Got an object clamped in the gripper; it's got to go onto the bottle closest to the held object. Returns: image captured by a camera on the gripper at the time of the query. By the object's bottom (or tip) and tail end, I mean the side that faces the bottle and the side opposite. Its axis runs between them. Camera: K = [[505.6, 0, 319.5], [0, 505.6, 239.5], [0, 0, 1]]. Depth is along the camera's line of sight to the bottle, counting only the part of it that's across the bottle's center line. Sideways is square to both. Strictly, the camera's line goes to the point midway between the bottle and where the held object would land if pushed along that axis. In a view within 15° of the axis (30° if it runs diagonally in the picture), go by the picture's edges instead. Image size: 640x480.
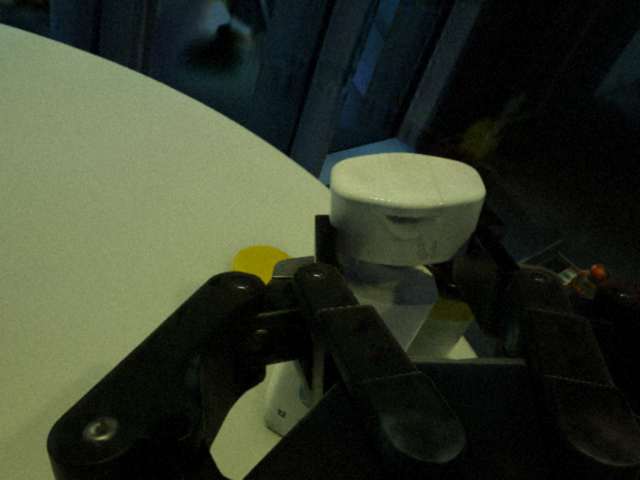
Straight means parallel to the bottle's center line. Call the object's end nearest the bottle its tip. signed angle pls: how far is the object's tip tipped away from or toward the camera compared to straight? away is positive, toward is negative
+7°
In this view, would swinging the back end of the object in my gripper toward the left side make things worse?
Yes
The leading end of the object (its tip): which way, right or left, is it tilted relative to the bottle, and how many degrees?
Right, 13°
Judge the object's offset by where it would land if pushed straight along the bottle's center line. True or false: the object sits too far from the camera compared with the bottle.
False
